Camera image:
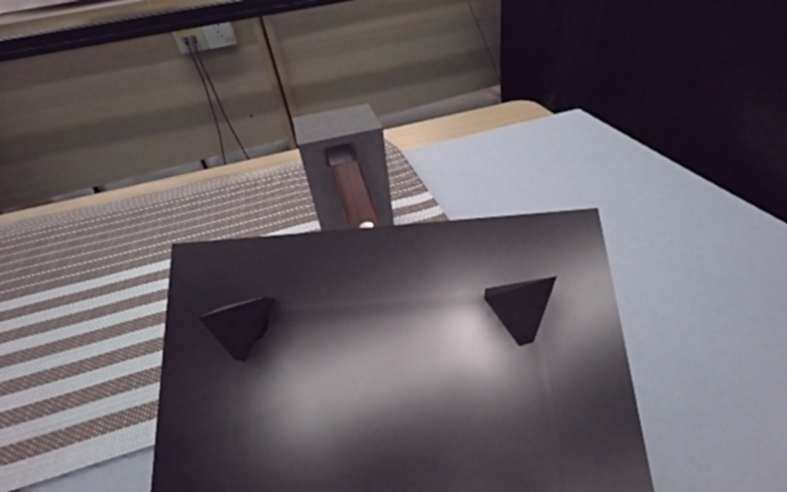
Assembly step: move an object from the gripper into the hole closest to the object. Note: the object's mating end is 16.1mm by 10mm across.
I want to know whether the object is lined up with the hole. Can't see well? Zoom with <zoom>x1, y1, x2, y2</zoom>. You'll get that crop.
<zoom>270, 110, 400, 240</zoom>
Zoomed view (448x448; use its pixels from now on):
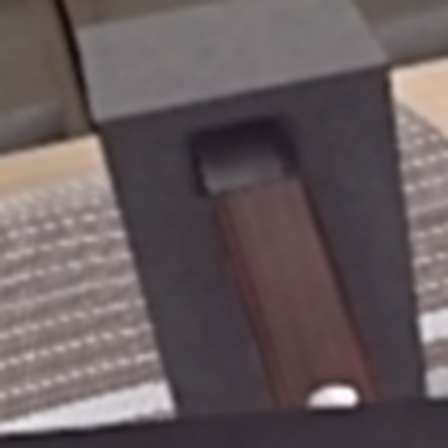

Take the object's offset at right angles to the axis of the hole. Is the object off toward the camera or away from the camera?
away from the camera

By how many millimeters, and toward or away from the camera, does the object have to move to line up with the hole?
4.1 mm toward the camera.

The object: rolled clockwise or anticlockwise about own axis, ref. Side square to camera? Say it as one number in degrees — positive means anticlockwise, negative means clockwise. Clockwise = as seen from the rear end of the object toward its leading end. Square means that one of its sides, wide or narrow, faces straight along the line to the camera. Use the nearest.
-6

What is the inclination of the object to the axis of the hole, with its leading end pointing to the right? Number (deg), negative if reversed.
1

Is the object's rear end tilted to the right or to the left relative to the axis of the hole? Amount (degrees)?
1 deg left

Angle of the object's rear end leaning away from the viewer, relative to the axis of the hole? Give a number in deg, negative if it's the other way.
1

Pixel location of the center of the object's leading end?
(262, 208)

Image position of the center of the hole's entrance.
(243, 155)

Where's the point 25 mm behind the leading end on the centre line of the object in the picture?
(289, 287)

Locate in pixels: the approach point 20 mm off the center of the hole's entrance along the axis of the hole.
(263, 210)

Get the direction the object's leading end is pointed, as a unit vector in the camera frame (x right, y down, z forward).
[-0.25, -0.62, 0.74]

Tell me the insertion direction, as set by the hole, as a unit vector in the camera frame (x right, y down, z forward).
[-0.26, -0.61, 0.75]

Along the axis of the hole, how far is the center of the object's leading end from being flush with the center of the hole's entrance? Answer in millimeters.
11.6 mm

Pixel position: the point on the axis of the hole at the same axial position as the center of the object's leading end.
(254, 186)

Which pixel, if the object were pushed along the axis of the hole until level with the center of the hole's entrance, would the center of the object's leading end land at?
(251, 176)

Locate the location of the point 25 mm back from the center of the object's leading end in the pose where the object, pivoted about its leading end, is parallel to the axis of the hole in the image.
(290, 286)

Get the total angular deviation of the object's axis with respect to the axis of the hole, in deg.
1
